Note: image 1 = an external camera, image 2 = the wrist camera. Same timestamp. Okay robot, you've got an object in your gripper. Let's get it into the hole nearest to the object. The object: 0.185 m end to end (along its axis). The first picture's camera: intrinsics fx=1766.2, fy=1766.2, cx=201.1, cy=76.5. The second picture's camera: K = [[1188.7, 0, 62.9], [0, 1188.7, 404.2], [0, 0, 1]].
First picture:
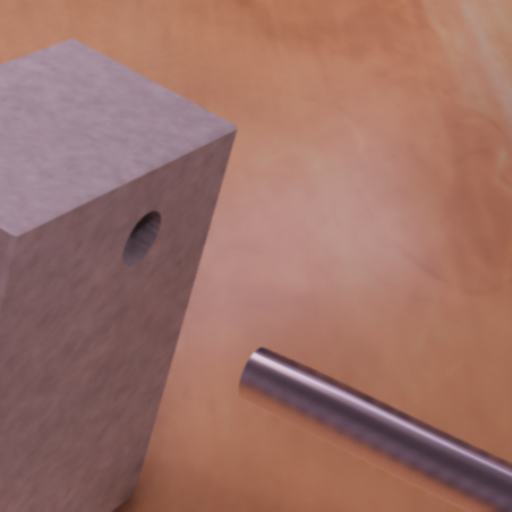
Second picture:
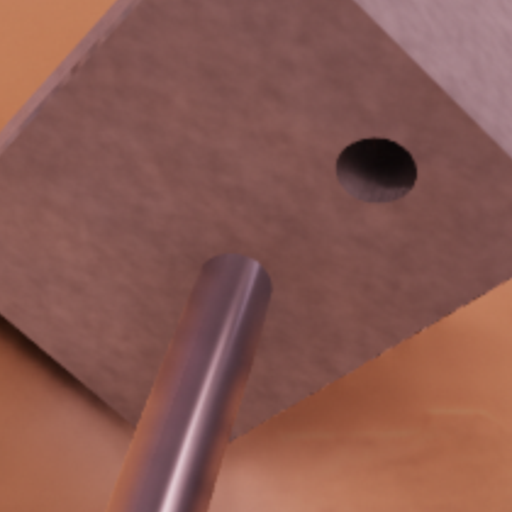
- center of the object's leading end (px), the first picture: (252, 373)
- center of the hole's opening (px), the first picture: (142, 238)
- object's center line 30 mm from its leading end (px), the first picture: (447, 461)
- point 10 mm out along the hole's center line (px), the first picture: (195, 270)
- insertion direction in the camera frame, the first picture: [-0.80, -0.42, 0.43]
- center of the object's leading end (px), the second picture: (234, 284)
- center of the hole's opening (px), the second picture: (375, 171)
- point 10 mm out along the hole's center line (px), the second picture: (357, 220)
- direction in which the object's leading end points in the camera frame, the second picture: [0.28, -0.65, 0.70]
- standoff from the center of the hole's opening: 27.0 mm
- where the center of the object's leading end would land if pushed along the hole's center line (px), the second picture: (298, 145)
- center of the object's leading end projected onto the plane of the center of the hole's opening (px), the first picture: (102, 282)
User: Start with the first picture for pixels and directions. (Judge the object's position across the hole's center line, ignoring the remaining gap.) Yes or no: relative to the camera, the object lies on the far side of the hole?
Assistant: No
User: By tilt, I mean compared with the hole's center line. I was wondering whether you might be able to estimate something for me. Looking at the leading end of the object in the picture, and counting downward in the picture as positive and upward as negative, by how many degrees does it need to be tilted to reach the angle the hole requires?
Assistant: -6°
